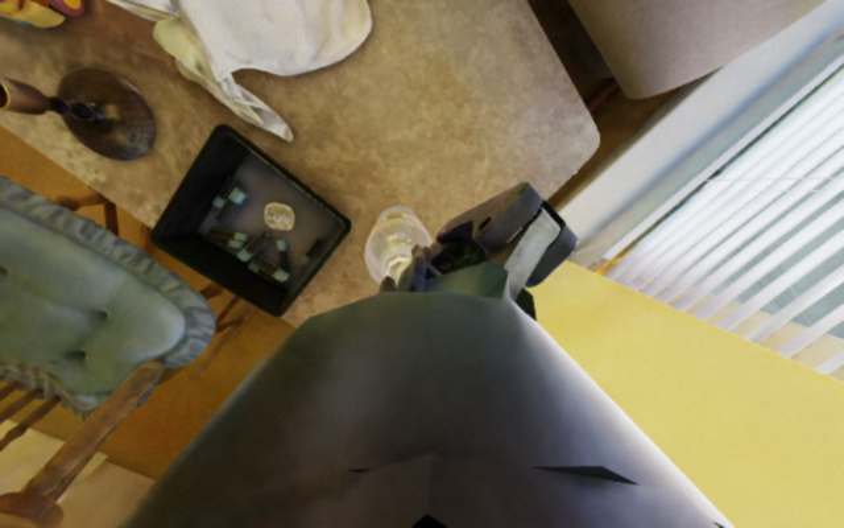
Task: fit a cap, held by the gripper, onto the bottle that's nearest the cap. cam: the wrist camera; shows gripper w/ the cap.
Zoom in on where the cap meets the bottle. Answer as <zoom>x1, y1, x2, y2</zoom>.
<zoom>350, 220, 490, 360</zoom>
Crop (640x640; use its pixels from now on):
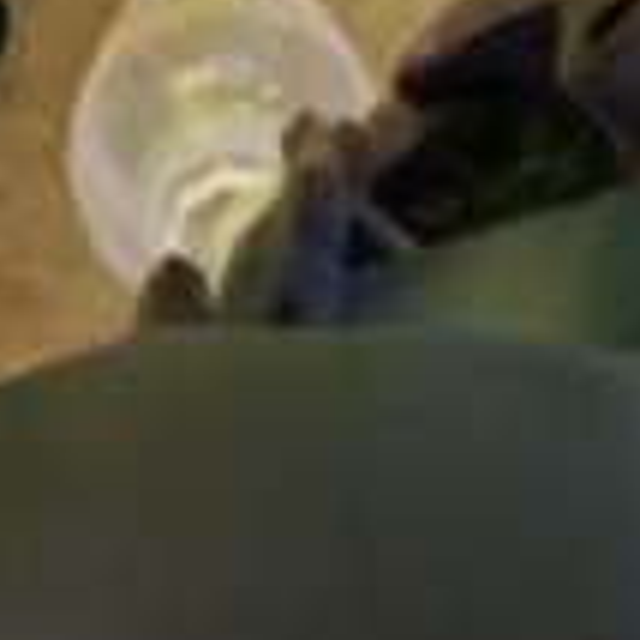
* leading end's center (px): (295, 261)
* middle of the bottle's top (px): (237, 245)
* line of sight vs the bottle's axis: 21 degrees
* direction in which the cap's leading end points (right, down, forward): [-0.11, -0.33, 0.94]
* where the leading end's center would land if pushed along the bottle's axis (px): (292, 248)
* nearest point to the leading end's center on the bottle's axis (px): (238, 258)
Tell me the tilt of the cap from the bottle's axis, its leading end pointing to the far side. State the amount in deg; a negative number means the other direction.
0
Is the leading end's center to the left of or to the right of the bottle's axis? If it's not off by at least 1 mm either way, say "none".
right
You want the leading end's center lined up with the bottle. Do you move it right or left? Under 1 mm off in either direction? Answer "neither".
left
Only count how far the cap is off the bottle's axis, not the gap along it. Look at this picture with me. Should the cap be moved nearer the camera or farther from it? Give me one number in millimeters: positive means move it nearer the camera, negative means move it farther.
+1.8 mm
